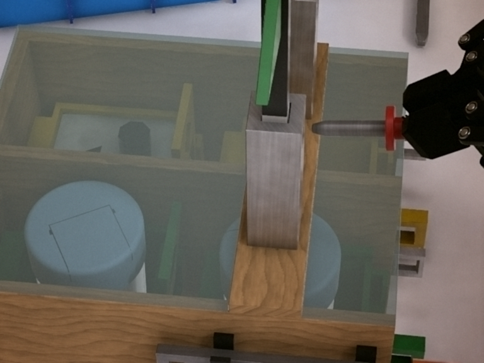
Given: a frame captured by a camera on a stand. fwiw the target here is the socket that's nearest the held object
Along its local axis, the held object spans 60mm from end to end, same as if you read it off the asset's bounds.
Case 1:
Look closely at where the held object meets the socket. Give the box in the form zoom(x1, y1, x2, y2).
zoom(270, 70, 380, 180)
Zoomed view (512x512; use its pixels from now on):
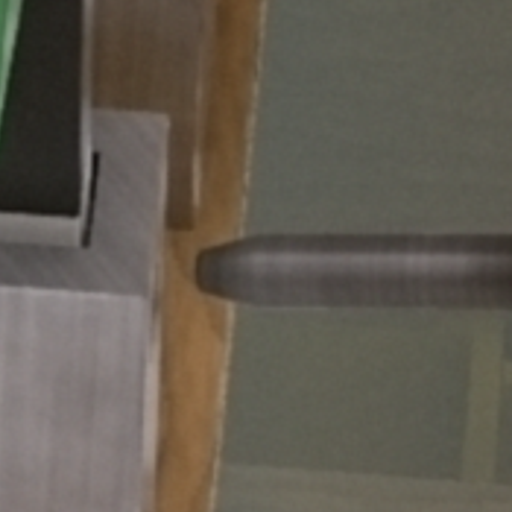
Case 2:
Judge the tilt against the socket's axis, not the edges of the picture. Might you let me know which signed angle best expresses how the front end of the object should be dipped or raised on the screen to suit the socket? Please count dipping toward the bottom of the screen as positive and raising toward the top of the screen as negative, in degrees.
-4°
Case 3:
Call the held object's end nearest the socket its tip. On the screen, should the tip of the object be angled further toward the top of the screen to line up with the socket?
Yes
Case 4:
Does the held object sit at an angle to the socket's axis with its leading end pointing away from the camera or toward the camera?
Away
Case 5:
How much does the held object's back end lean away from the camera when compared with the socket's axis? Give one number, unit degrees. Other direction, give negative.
-5
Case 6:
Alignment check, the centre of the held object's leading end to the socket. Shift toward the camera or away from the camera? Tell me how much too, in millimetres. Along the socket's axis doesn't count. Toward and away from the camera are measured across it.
Can't tell exactly from this view: somewhere between 4.0 mm toward and 21.0 mm away. A closer look or another angle would help.
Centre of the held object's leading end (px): [196, 271]
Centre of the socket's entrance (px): [153, 308]
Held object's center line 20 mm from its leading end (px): [452, 271]
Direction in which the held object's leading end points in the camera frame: [-0.99, 0.00, 0.17]
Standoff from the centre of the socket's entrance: 3.3 mm
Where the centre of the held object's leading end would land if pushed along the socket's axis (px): [155, 268]
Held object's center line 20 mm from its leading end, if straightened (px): [452, 291]
